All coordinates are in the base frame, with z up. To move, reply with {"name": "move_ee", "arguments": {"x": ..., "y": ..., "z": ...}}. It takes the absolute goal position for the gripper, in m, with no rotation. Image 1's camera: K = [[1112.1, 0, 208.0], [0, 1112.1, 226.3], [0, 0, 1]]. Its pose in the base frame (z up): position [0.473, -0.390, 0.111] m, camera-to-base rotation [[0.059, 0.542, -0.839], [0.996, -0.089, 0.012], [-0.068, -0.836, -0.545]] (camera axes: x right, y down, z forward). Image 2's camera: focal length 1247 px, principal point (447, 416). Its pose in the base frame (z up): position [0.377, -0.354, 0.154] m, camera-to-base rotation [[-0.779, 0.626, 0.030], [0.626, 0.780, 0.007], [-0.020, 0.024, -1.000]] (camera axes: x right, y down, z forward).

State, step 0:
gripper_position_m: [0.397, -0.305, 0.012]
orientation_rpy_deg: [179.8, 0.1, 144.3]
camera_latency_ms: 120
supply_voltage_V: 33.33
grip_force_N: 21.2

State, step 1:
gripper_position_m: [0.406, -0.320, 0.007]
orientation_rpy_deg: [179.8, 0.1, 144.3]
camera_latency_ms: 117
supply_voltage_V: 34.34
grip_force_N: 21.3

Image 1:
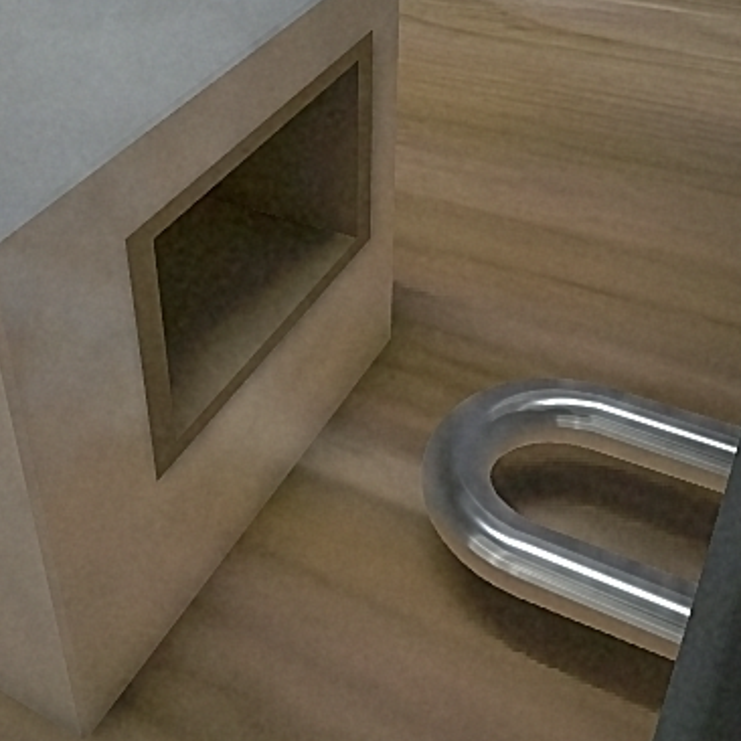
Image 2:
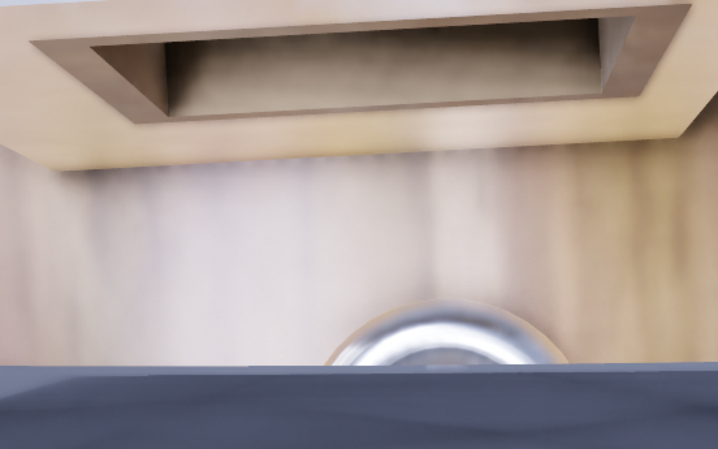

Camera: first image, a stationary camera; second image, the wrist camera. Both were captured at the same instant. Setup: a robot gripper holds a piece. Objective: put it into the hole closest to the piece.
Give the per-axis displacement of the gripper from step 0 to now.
[0.009, -0.015, -0.005]

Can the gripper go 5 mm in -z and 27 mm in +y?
{"name": "move_ee", "arguments": {"x": 0.406, "y": -0.293, "z": 0.002}}
